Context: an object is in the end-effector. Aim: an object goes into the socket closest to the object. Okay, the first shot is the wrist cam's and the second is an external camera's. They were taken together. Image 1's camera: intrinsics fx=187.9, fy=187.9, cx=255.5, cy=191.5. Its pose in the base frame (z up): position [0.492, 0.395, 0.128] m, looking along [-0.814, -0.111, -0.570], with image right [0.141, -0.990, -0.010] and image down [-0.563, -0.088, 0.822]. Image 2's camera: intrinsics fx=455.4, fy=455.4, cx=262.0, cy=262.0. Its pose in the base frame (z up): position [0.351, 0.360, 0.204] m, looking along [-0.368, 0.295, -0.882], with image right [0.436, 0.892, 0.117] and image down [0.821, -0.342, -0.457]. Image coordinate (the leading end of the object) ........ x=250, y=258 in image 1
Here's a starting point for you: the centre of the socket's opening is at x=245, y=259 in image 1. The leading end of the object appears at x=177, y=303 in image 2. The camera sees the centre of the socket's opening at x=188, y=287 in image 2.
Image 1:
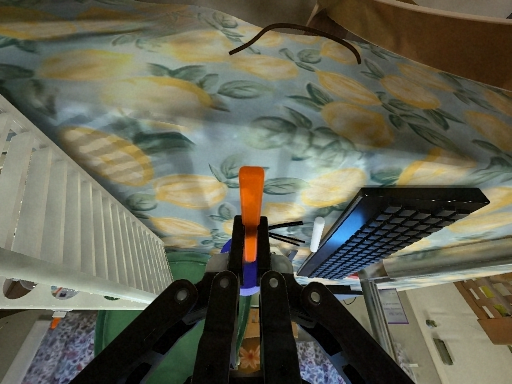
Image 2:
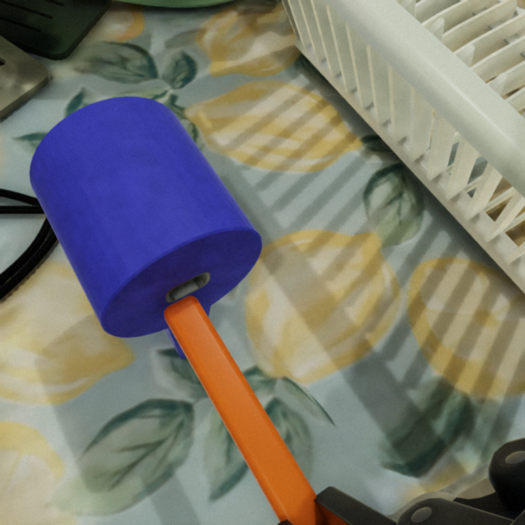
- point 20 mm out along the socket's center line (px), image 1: x=244, y=253
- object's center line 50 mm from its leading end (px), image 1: x=250, y=241
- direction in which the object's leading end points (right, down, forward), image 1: [-0.03, 0.56, 0.83]
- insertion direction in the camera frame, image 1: [-0.03, 0.57, 0.82]
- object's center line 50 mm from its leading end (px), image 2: x=267, y=456
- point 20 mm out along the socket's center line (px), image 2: x=221, y=342
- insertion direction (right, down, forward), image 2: [-0.53, -0.78, 0.33]
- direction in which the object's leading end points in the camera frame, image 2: [-0.54, -0.77, 0.34]
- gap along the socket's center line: 3.0 mm
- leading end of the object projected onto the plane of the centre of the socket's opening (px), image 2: x=173, y=295
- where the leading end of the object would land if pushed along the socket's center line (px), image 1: x=250, y=259

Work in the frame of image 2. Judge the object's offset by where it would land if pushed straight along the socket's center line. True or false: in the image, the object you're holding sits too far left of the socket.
True

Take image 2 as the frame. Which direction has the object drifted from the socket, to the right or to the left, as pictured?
It has drifted to the left.

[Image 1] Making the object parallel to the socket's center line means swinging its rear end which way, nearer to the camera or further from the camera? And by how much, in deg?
0 deg

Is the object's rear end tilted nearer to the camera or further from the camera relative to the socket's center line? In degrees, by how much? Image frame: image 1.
0 deg

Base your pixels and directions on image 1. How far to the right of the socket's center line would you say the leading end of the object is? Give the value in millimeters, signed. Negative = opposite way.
5.2
